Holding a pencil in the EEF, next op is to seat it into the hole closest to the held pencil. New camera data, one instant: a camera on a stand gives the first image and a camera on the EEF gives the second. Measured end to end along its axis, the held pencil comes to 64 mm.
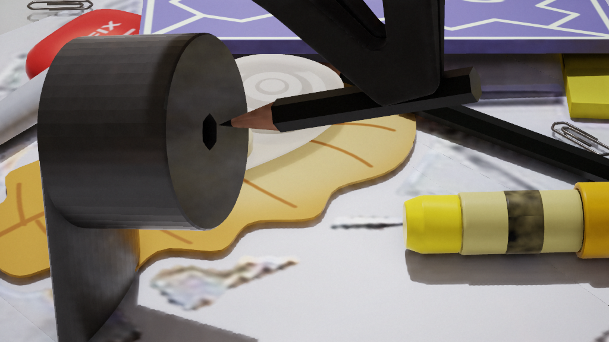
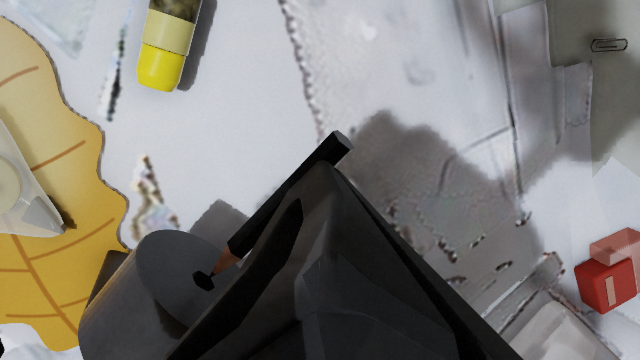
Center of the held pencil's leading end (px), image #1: (218,125)
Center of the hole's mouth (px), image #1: (209,131)
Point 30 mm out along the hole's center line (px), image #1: (328,131)
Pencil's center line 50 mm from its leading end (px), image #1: (415,93)
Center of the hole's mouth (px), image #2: (203,280)
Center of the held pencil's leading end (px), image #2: (208,279)
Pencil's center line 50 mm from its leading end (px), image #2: (309,175)
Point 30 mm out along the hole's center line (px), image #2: (260,215)
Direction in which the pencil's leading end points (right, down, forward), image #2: [-0.65, 0.66, 0.38]
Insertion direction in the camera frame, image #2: [-0.65, 0.72, 0.24]
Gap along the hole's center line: 3 mm
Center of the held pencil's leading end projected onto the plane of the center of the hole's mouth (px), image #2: (203,284)
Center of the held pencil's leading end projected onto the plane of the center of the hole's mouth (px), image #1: (207,125)
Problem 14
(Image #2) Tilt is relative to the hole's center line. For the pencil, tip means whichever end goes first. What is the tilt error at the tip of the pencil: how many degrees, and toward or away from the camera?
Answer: 8° away from the camera
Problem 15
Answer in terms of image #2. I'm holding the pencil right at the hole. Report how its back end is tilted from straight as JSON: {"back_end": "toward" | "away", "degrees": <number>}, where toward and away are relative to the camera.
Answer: {"back_end": "toward", "degrees": 8}
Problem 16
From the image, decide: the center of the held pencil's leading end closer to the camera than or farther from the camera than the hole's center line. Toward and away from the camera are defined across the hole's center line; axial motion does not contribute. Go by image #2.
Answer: Closer
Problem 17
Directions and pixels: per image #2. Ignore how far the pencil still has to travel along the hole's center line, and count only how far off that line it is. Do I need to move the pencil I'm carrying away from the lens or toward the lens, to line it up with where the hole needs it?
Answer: I need to move it away from the lens.
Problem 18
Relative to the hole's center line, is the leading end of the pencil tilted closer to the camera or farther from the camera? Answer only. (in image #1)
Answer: Farther
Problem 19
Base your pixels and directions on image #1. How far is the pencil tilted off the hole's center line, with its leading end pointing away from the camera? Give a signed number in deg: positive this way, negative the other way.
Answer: 4
